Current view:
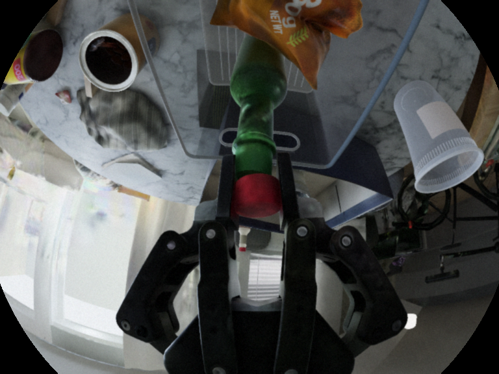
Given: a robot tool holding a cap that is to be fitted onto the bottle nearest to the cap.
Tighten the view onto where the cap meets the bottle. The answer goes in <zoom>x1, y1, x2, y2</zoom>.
<zoom>220, 150, 320, 250</zoom>
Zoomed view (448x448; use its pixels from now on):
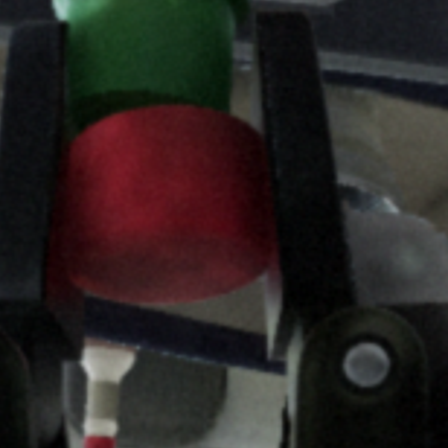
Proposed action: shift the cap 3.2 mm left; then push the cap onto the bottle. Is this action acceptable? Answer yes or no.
No. Tilt the cap's tail end 5 deg left and 6 deg to the far side, pivoting on its leading end. Then make that move, and slide it straight on.
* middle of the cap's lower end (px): (166, 161)
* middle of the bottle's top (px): (141, 134)
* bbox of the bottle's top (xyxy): [53, 90, 228, 170]
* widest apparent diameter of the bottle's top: 176 px
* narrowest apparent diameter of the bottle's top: 80 px
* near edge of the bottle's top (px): (142, 90)
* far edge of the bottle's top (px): (140, 170)
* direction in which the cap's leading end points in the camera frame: [-0.01, -0.86, 0.50]
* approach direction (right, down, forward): [0.07, -0.91, 0.42]
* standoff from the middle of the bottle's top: 3.4 mm
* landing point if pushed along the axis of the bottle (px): (167, 135)
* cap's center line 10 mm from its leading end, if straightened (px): (161, 240)
